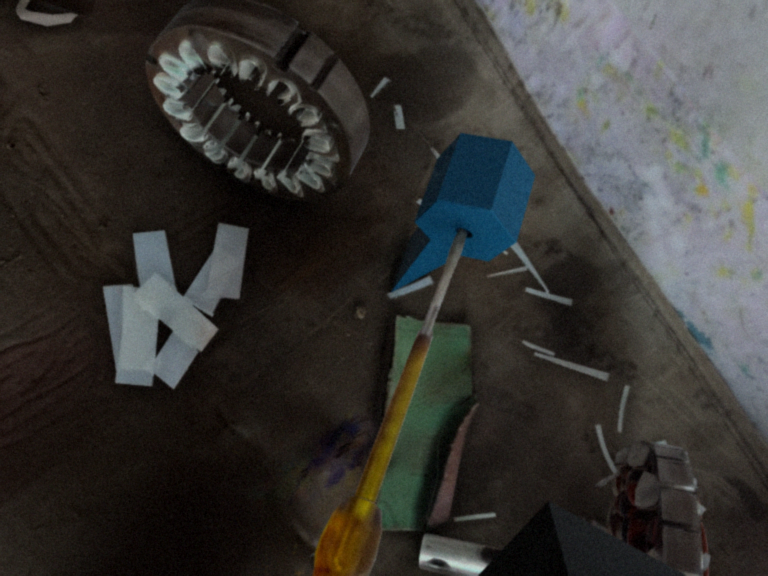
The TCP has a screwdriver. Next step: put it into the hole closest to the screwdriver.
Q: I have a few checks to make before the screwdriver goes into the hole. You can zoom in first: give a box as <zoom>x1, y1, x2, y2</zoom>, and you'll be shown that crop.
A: <zoom>400, 190, 510, 300</zoom>
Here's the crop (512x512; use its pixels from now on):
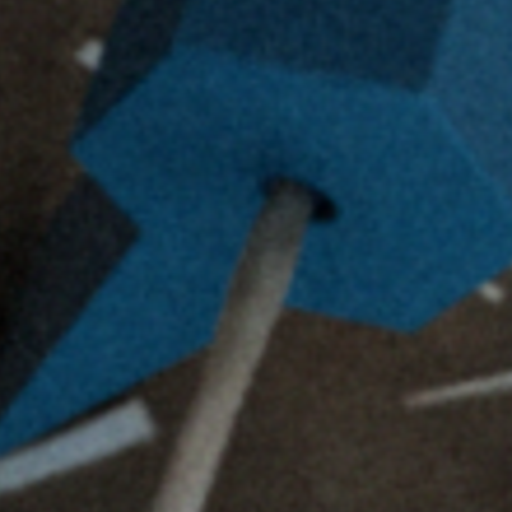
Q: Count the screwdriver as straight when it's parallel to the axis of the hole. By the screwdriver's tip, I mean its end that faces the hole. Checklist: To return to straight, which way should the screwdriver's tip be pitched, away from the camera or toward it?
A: The tip should be pitched 5° toward the camera.
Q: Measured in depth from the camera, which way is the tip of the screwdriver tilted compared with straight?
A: Away from the camera
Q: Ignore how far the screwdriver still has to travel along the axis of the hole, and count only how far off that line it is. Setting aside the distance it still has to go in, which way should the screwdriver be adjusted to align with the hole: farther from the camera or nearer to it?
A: Farther
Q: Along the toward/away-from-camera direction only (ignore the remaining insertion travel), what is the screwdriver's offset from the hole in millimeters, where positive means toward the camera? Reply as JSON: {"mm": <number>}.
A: {"mm": 6}
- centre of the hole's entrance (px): [298, 198]
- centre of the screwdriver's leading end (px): [295, 186]
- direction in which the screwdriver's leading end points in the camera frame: [0.34, -0.79, 0.51]
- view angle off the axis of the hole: 57°
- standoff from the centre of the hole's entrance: 3 mm
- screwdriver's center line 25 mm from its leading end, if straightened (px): [212, 437]
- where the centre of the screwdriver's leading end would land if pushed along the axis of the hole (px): [303, 159]
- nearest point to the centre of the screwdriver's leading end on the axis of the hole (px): [289, 225]
